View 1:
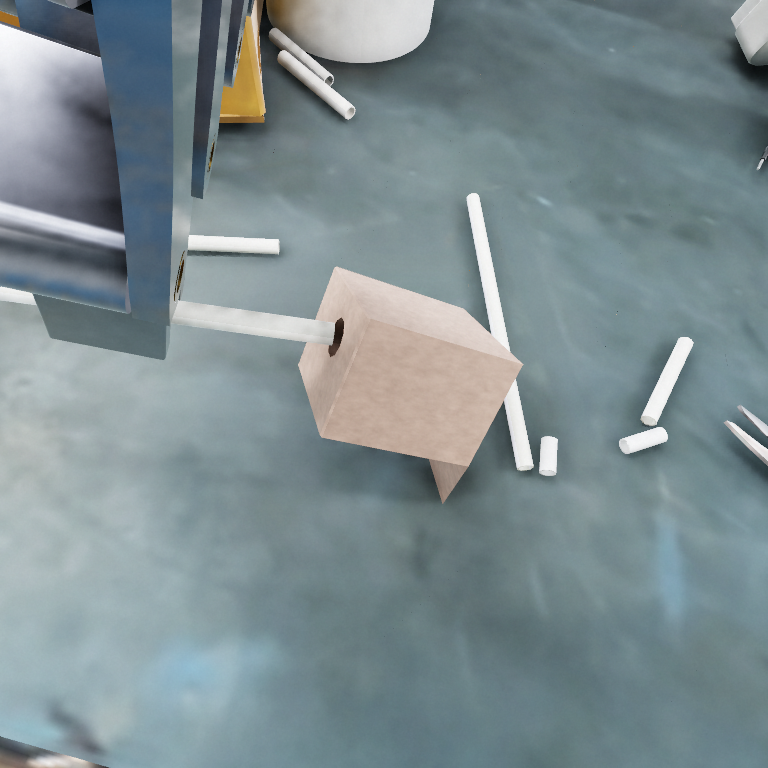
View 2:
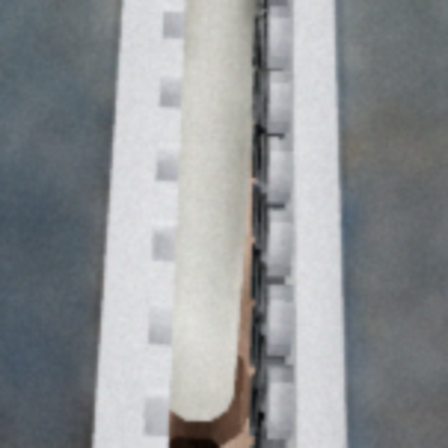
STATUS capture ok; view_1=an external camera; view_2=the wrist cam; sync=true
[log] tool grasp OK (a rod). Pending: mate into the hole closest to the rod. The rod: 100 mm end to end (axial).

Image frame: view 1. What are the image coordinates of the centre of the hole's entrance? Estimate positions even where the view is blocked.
(336, 337)
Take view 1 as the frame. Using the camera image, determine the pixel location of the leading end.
(333, 334)
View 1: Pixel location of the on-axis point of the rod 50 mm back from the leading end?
(107, 302)
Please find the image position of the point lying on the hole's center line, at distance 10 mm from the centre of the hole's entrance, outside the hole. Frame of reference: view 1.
(295, 326)
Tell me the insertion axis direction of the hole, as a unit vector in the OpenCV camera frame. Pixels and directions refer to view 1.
[0.89, 0.22, 0.40]
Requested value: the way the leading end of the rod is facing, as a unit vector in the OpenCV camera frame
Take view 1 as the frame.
[0.98, 0.12, 0.16]
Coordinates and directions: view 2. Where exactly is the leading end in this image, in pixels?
(197, 392)
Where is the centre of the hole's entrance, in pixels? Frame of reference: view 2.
(191, 392)
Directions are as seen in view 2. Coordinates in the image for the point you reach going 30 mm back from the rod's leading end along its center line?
(213, 107)
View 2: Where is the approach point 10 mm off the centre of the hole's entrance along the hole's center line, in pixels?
(191, 340)
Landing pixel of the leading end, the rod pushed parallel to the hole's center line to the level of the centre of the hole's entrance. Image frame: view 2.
(197, 396)
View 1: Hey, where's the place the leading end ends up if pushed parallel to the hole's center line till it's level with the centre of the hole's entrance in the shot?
(336, 335)
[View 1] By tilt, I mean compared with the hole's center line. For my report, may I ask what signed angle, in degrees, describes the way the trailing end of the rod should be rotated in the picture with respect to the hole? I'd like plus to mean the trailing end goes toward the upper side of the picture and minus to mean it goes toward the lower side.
+8°
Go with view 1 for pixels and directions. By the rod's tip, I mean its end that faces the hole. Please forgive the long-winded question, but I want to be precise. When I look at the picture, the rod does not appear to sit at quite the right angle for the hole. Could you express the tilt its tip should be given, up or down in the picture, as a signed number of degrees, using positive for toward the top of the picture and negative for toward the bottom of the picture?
-8°
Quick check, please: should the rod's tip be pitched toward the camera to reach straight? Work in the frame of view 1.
No
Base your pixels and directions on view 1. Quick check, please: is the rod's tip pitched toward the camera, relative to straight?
Yes
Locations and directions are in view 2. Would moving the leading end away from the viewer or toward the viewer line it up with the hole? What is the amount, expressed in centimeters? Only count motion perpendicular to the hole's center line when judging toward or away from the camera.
0.0 cm
